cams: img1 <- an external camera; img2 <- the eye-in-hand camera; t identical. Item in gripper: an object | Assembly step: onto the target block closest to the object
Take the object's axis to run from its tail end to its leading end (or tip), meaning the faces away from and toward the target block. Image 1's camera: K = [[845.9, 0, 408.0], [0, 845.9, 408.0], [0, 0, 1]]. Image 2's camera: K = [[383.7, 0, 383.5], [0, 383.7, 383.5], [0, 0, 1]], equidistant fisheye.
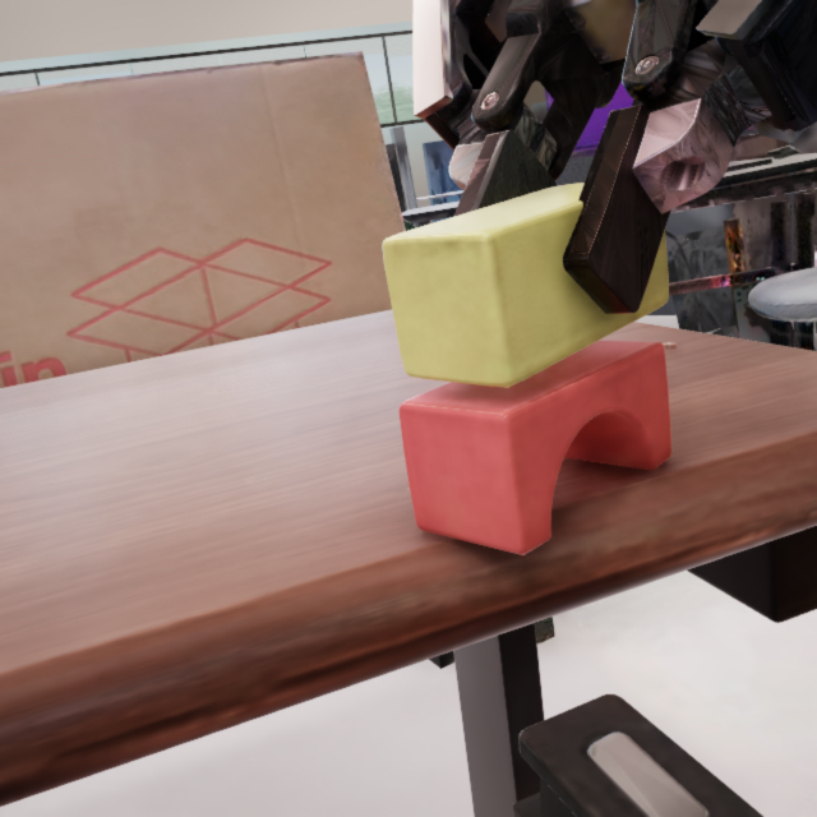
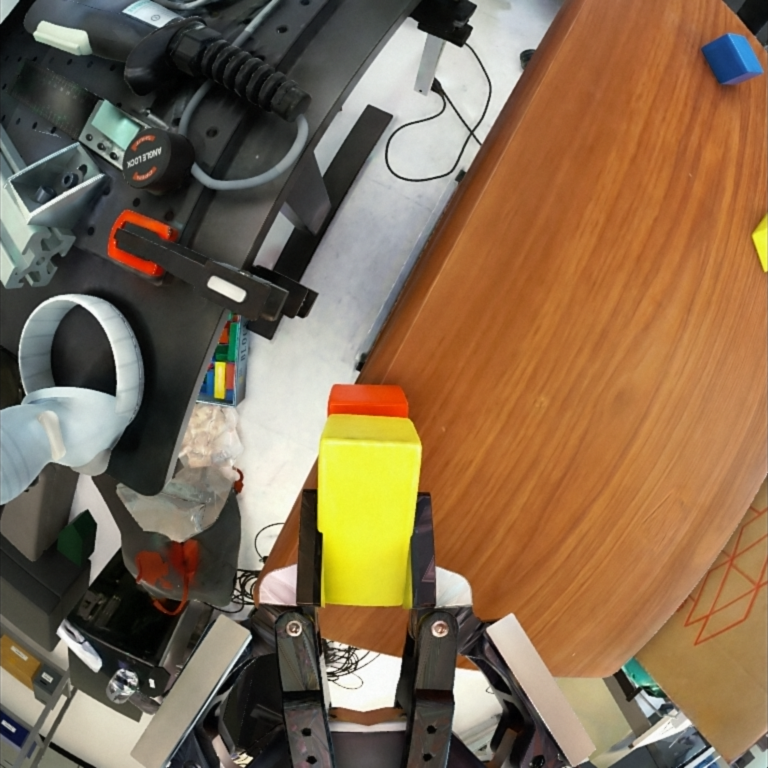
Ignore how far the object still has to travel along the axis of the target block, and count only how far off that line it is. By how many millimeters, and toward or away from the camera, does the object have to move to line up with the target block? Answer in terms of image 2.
3.1 mm toward the camera.

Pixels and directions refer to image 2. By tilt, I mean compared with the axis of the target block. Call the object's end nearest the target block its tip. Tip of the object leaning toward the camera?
No

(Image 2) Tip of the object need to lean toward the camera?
Yes

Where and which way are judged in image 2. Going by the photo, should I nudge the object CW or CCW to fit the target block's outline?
Nudge it 1.8° CCW.

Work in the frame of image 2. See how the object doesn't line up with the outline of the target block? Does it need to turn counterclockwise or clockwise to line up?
counterclockwise

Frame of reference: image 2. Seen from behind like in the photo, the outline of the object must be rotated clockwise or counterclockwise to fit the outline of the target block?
counterclockwise
